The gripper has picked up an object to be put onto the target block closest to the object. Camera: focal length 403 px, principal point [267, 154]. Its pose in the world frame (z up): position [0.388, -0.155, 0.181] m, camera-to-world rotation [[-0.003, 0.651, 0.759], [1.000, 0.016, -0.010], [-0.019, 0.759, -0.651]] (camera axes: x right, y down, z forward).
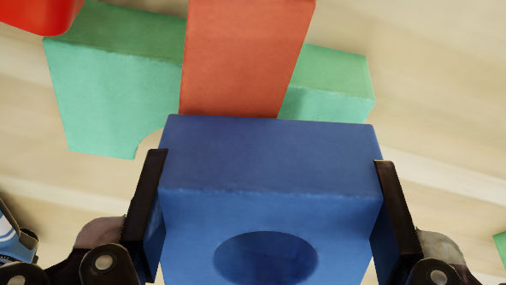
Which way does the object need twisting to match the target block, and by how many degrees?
Clockwise, 8°

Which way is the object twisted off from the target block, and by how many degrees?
Counterclockwise, 8°

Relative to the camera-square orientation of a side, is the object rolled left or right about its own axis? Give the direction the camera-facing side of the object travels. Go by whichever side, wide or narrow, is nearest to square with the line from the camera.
Right

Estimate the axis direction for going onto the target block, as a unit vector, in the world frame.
[0.00, 0.00, -1.00]

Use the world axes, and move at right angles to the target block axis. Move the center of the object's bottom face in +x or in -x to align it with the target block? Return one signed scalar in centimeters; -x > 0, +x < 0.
0.05

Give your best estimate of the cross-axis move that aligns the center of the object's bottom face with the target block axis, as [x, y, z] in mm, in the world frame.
[-0.5, -21.3, 0.0]

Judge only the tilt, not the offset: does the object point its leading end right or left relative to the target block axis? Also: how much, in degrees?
0°

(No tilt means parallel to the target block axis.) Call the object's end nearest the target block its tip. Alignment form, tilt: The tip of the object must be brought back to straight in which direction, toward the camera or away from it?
The tip must be brought back 7° toward the camera.

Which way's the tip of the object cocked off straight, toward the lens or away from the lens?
Away

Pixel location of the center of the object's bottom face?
[265, 187]

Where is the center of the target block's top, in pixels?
[217, 174]

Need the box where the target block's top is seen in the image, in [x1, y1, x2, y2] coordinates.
[170, 44, 295, 247]

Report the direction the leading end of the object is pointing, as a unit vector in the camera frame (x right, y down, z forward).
[0.00, -0.68, 0.74]

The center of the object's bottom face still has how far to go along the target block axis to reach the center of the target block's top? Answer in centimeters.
0.61 cm

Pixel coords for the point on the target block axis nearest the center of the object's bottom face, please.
[215, 185]

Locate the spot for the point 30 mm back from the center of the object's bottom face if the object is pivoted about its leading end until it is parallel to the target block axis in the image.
[264, 251]

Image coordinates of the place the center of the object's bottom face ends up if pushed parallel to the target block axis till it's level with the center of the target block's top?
[266, 175]
